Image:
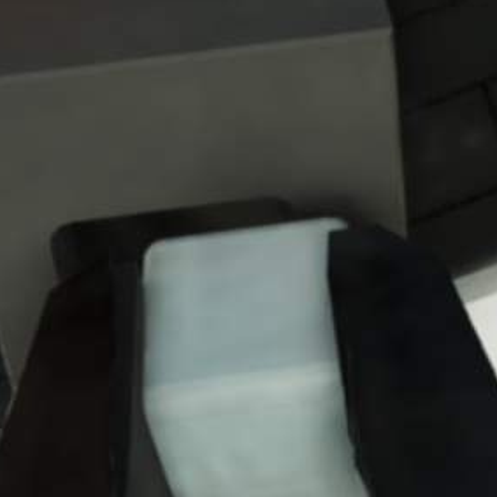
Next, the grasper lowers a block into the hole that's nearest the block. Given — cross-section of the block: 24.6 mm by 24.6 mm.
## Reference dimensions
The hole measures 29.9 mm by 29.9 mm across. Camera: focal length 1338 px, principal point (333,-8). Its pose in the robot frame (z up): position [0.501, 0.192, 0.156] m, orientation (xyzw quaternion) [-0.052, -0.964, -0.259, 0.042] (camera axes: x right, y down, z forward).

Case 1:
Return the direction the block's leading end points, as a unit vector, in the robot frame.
[-0.04, -0.09, -1.00]
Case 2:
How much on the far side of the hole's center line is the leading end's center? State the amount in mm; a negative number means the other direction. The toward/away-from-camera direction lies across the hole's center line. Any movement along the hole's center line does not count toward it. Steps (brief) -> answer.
Leading end at (259,290), hole at (186,301)
Gap along the axis ≈ 4.5 mm
Pushed straight in, it lands at (257,265)
Its miss has a component of 30.6 px to the near side
Scale that way ≈ 6.06 px/mm
Offset = 30.6 / 6.06 = 5.0 mm
Answer: -5.0
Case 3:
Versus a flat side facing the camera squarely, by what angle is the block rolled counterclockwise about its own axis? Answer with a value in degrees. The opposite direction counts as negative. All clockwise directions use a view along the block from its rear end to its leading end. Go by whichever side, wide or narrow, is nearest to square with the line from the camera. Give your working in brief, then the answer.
Across its leading end, its midline runs from (161,303) to (357,277)
Square to the camera, that would run from (160,296) to (358,285)
So it's rolled about 6° counterclockwise
Answer: 6
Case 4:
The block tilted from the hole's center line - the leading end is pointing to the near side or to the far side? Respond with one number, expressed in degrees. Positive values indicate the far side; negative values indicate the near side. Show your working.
If it were straight, the block would be seen about 42° from end-on
It's seen about 48° from end-on
Its rear end leans 48 - 42 = 6° to the far side, so its leading end points to the near side
Answer: -6
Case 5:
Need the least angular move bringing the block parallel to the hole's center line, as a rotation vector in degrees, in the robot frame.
[5, -2, 0]
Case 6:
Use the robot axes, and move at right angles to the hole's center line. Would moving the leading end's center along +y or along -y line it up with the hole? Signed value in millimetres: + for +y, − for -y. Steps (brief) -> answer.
Move right ≈ -9.1 mm, along [-1.00, 0.08, 0.00]
Move to the far side ≈ 5.1 mm, along [0.08, 1.00, 0.00]
y: -9.1 × 0.08 + 5.1 × 1.0 = 4.4 mm
Answer: 4.4
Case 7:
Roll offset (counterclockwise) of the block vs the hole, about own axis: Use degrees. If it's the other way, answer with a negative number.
2
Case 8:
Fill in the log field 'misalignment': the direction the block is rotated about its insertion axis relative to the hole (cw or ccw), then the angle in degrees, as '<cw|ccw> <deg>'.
ccw 2
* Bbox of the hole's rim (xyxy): [45, 193, 313, 401]
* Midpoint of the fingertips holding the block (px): (256,311)
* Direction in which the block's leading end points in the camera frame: [-0.08, -0.57, 0.82]
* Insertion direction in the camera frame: [-0.11, -0.50, 0.86]
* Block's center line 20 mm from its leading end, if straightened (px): (270,416)
